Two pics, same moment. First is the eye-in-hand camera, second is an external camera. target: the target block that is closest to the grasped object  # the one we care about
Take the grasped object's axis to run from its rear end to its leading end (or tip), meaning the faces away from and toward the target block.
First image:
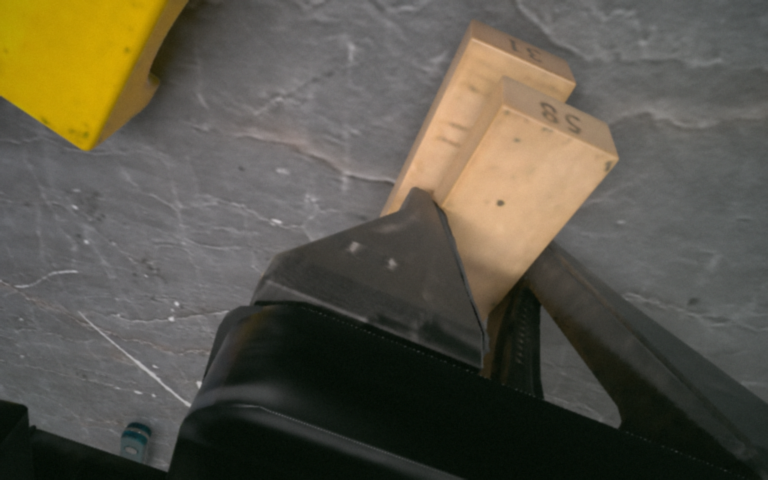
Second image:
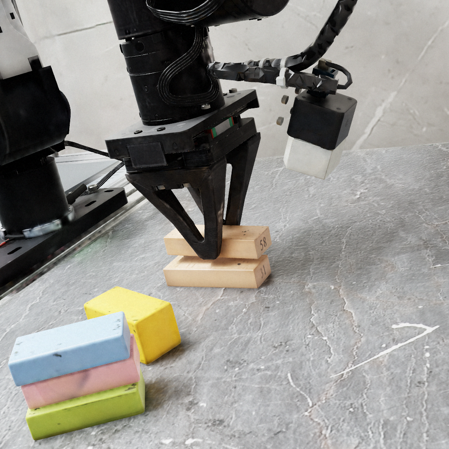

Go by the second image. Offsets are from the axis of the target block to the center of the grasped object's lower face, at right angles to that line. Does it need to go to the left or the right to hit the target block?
left
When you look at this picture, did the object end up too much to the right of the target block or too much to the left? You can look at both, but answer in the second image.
right
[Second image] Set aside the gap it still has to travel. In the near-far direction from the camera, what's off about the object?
It's too far from the camera.
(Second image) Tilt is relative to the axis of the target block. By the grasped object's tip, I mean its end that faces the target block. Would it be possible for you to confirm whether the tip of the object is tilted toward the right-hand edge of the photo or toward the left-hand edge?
It is tilted toward the left-hand edge.
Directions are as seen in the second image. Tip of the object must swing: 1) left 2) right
2
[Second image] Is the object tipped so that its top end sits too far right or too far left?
right
